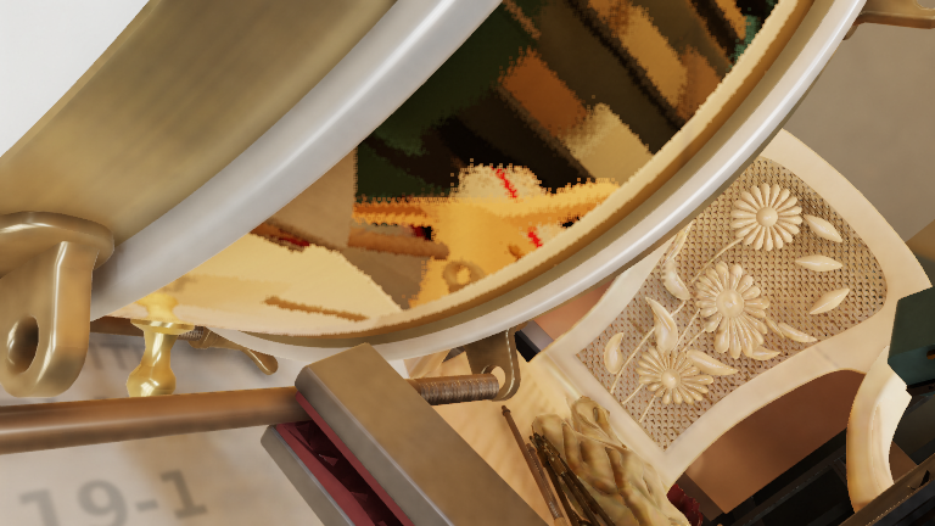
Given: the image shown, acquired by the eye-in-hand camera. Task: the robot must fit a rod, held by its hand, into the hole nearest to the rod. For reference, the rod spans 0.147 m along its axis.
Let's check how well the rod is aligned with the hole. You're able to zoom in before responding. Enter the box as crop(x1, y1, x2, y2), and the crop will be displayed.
crop(390, 346, 570, 526)
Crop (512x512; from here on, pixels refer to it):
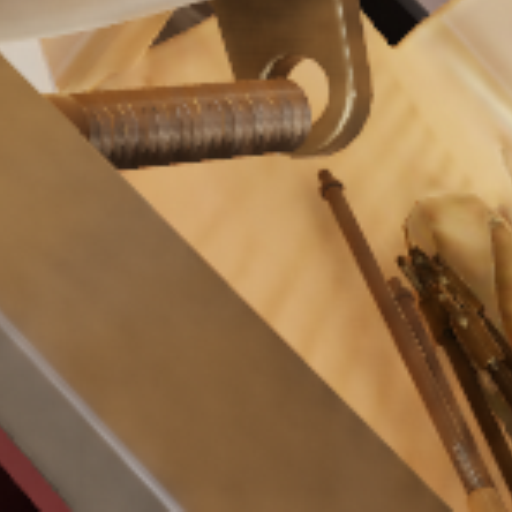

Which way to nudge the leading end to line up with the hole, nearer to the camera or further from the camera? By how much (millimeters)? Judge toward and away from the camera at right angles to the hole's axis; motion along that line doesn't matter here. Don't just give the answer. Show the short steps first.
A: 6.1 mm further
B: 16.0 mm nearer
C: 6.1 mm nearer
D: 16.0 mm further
Leading end at [289, 114], hole at [295, 91]
Gap along the axis ≈ 12.0 mm
Pushed straight in, it lands at [352, 118]
Its miss has a component of 58.7 px nearer to the camera
Scale that way ≈ 9.55 px/mm
Offset = 58.7 / 9.55 = 6.1 mm
So: A

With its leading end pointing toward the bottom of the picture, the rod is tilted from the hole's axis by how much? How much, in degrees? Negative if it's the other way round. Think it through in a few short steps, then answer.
Leading end at [289, 114]
10 mm back along its center line: [208, 121]
If it were straight, that would be at [231, 111]
The difference has a component of 12.4 px toward the bottom of the picture
At about 12.38 px/mm, that's 12.4 / 12.38 = 1.0 mm
Its back end leans asin(1.0 / 10) = 6° that way, so its leading end points toward the top of the picture
So: -6

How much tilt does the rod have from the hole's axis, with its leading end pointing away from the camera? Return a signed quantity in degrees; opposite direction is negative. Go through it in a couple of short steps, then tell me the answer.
Leading end at [289, 114]
10 mm back along its center line: [208, 121]
If it were straight, that would be at [231, 111]
The difference has a component of 23.9 px further from the camera
At about 10.44 px/mm, that's 23.9 / 10.44 = 2.3 mm
Its back end leans asin(2.3 / 10) = 13° that way, so its leading end points nearer to the camera
So: -13

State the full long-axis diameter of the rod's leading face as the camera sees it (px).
75 px

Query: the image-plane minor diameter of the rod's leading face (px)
54 px

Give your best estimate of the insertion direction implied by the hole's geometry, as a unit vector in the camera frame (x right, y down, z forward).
[0.51, 0.19, 0.84]

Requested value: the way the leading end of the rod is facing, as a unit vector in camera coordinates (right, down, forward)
[0.70, 0.08, 0.71]

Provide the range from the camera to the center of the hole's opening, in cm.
17.5 cm
